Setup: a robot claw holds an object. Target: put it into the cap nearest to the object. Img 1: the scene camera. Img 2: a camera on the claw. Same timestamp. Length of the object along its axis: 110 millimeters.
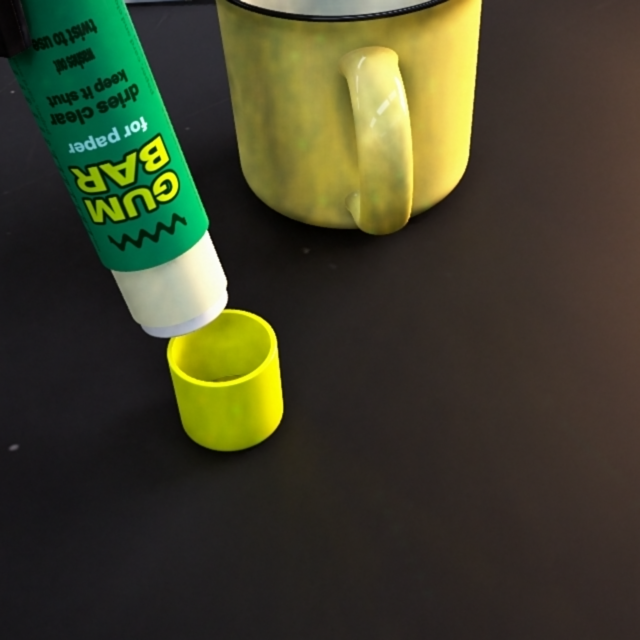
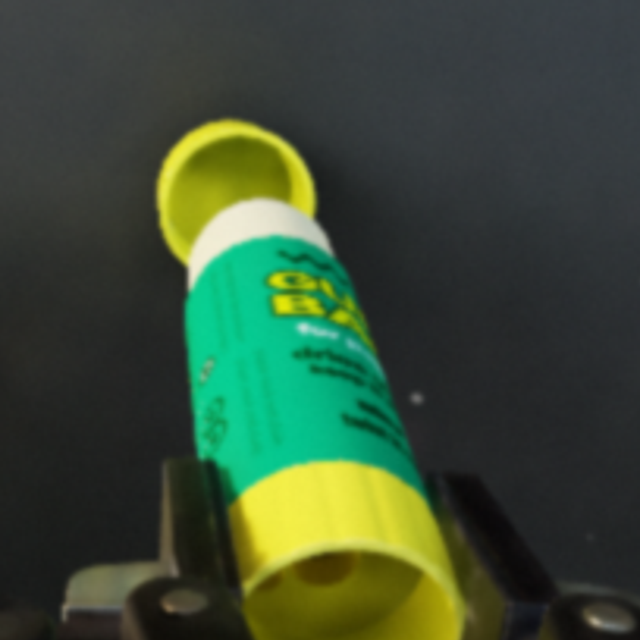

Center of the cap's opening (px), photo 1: (221, 346)
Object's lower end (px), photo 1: (185, 311)
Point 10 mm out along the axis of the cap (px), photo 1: (217, 320)
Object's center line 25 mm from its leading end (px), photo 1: (152, 234)
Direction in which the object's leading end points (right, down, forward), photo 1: [0.27, 0.79, 0.55]
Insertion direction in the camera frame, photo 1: [0.05, 0.73, 0.68]
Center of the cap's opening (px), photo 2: (237, 207)
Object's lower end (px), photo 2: (257, 259)
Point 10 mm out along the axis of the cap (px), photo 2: (240, 213)
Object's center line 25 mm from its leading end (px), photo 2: (270, 318)
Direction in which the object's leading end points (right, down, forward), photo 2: [0.01, -0.53, 0.85]
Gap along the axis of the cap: 1.18 cm
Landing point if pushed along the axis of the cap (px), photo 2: (252, 250)
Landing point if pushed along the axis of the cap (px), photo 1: (190, 342)
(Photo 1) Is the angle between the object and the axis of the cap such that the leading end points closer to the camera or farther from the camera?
Closer
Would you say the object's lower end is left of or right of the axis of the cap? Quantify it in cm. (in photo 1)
0.82 cm left
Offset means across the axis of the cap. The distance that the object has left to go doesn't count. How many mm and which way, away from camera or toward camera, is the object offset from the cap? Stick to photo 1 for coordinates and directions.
3.9 mm away from the camera.
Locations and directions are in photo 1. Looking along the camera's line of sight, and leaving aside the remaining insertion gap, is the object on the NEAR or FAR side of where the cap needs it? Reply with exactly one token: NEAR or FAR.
FAR
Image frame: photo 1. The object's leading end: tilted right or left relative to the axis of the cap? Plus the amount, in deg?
11° right
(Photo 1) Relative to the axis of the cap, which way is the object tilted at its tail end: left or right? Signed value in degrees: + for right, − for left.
-11
